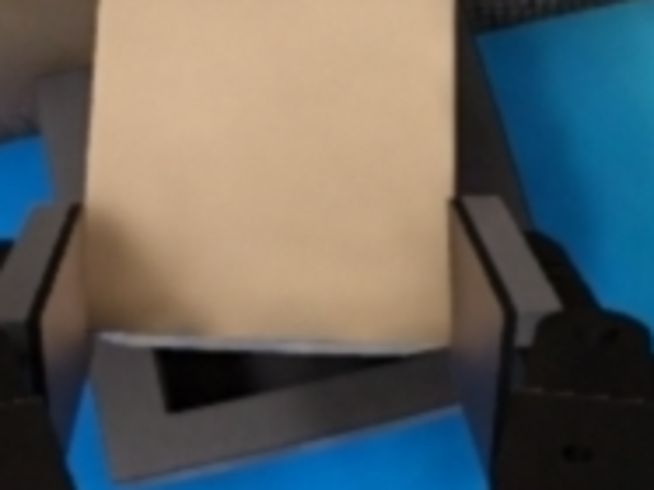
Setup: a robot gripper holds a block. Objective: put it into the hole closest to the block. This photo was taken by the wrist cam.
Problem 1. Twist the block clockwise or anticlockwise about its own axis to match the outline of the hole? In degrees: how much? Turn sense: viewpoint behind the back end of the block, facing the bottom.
15 deg anticlockwise
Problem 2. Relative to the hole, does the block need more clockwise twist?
No.
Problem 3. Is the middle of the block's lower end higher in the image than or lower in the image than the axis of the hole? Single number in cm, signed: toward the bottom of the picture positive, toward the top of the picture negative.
-0.36
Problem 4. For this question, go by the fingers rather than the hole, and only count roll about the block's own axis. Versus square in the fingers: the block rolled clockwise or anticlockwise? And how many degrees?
3 deg clockwise
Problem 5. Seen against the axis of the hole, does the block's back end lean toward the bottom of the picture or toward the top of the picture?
down
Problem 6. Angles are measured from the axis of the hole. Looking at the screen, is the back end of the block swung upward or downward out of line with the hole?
downward
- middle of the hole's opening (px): (268, 256)
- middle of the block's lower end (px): (269, 209)
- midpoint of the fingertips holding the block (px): (267, 281)
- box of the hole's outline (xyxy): [112, 106, 430, 415]
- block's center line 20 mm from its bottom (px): (270, 190)
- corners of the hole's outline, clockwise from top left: (112, 161), (362, 106), (430, 353), (166, 415)
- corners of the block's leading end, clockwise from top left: (137, 67), (411, 77), (407, 355), (121, 344)
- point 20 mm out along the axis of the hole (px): (269, 230)
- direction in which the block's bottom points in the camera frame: [0.01, 0.25, 0.97]
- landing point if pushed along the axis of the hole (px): (267, 237)
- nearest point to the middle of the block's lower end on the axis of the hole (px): (269, 229)
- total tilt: 7 deg
